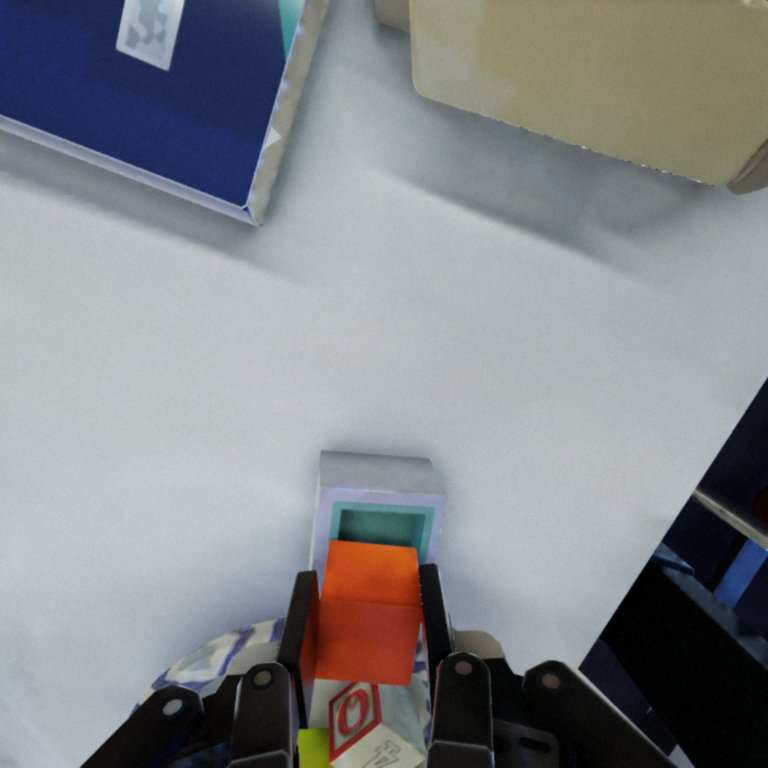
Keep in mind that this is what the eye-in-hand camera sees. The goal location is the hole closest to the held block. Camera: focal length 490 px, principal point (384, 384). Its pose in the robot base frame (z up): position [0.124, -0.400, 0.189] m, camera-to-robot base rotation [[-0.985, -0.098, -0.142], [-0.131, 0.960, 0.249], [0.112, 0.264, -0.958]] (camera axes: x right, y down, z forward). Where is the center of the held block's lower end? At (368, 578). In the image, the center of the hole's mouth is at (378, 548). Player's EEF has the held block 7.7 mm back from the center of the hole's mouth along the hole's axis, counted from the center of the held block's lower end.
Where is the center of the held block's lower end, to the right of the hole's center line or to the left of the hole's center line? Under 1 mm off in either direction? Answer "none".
left
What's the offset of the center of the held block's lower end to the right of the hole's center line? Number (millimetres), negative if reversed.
-5.2
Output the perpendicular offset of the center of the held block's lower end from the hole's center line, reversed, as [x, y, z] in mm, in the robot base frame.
[-3.5, -7.1, 0.0]
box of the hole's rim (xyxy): [332, 509, 425, 585]
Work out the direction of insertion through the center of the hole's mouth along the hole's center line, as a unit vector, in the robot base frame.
[0.00, 0.00, -1.00]
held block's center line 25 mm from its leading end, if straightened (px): (375, 631)
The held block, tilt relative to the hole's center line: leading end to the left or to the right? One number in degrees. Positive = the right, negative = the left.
6
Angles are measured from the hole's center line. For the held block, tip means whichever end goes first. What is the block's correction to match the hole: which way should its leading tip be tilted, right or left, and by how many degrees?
Left, 6 degrees
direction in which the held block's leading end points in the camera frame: [-0.01, -0.28, 0.96]
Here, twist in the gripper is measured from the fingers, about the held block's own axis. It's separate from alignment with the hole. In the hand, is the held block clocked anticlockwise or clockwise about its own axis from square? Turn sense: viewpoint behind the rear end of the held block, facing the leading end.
clockwise
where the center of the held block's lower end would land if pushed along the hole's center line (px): (366, 565)
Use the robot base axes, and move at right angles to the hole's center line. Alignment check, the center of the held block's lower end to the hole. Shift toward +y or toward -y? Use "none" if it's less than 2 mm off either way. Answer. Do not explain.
-y
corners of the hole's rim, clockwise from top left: (341, 509), (425, 514), (413, 585), (332, 582)
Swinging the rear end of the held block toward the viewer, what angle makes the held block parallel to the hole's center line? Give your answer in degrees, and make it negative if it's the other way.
0
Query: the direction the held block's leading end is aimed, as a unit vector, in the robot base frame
[-0.10, -0.03, -0.99]
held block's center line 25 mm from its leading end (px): (367, 633)
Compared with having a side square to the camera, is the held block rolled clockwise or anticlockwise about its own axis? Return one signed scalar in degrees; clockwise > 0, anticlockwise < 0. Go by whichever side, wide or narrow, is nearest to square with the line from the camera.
5
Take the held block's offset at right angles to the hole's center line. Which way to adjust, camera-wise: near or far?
Near.
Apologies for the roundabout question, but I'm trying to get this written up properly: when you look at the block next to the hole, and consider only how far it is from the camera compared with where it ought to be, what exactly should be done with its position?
Move it closer to the camera
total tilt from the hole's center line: 6°
